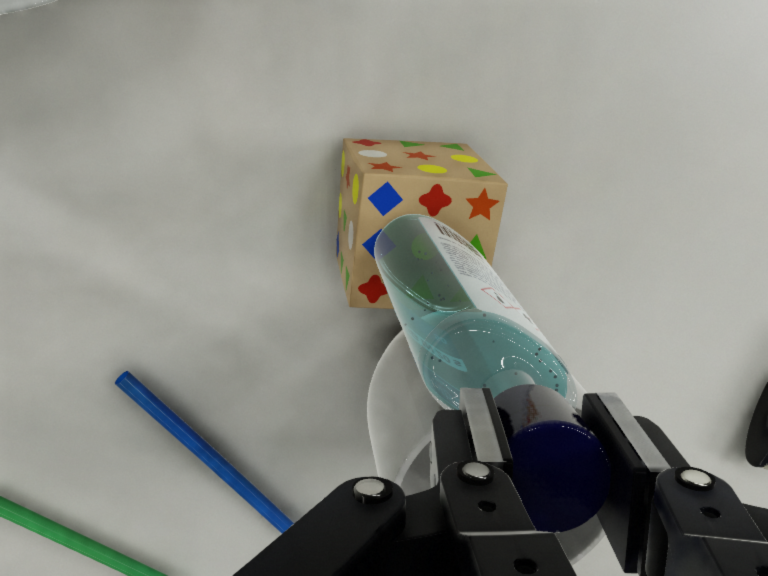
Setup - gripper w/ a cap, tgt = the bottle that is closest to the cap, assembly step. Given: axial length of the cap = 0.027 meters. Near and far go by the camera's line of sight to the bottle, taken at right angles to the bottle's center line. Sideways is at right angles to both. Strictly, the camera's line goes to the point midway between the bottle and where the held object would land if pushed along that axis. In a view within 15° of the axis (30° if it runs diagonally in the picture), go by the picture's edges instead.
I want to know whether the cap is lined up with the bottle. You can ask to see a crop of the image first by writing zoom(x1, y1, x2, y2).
zoom(340, 276, 640, 576)
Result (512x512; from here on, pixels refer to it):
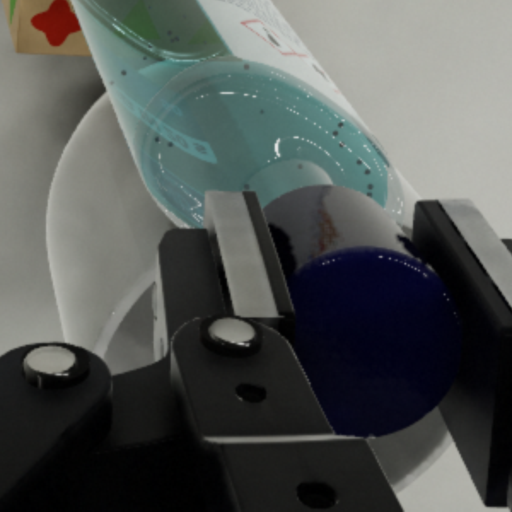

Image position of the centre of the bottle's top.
(286, 202)

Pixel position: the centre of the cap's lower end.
(320, 265)

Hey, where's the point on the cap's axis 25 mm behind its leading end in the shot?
(360, 341)

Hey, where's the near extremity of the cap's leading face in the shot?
(279, 194)

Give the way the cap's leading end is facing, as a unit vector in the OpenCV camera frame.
[0.01, -0.17, 0.99]

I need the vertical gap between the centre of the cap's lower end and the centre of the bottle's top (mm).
16 mm

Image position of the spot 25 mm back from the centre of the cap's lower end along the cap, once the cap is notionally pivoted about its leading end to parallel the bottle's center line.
(392, 387)

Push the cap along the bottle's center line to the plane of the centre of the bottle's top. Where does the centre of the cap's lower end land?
(284, 202)

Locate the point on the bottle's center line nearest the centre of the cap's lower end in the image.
(323, 265)

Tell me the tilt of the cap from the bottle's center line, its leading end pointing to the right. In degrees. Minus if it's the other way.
+1.1

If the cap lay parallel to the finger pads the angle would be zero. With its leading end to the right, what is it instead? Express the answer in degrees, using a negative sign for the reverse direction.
-0.4

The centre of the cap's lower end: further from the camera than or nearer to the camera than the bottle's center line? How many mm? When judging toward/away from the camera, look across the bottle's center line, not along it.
0 mm

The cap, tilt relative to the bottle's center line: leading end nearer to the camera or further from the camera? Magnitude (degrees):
Further, 18.1°

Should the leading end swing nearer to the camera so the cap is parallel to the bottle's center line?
Yes
